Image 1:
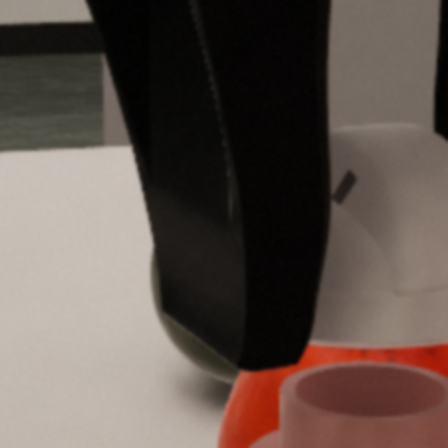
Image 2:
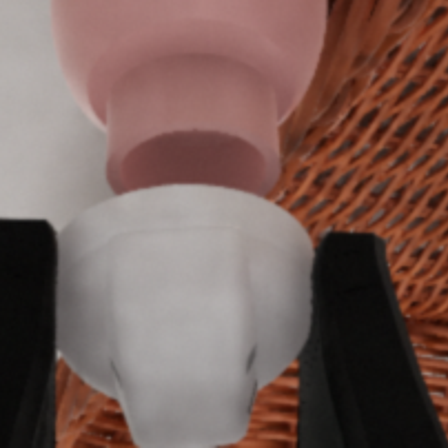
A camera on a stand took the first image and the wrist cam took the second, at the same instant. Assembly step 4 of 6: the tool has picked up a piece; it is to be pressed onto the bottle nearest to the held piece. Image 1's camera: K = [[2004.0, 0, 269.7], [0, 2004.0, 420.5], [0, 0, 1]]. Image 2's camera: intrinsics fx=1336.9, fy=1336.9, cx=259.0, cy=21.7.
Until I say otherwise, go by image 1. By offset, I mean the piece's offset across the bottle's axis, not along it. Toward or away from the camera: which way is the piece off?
Toward the camera
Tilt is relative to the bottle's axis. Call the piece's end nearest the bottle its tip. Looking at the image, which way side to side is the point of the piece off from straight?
Right
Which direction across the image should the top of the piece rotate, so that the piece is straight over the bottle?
Right
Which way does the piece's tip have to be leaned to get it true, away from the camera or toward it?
Away
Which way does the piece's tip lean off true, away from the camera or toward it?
Toward
